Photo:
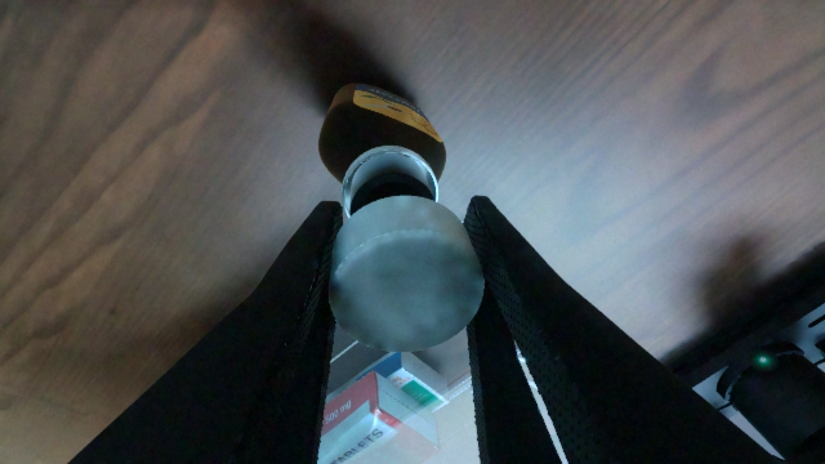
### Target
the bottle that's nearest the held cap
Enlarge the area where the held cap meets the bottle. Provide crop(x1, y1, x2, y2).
crop(280, 120, 540, 380)
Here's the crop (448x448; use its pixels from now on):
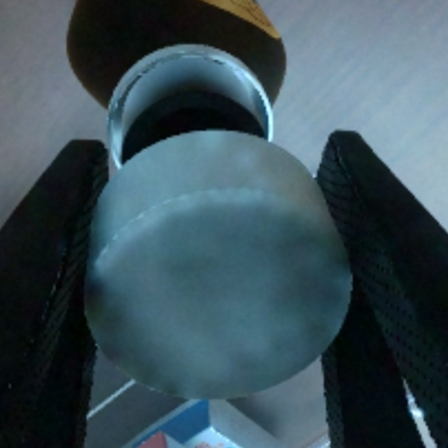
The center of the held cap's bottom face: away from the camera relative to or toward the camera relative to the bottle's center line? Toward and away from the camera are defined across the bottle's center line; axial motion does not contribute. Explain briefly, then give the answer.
Leading end at (211, 238), bottle at (195, 163)
Gap along the axis ≈ 26.6 mm
Pushed straight on, it lands at (196, 150)
Its miss has a component of 12.9 px toward the camera
Scale that way ≈ 5.49 px/mm
Offset = 12.9 / 5.49 = 2.3 mm
So: toward
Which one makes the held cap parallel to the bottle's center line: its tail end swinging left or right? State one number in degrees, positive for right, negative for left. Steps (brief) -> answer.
Leading end at (211, 238)
10 mm back along its center line: (218, 286)
If it were straight, that would be at (219, 285)
The difference has a component of 1.0 px left
At about 8.68 px/mm, that's 1.0 / 8.68 = 0.1 mm
Its tail end leans asin(0.1 / 10) = 1° that way, so its leading end points right
So: 1
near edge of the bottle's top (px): (184, 92)
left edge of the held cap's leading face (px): (93, 257)
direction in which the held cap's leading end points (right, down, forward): [-0.10, -0.49, 0.87]
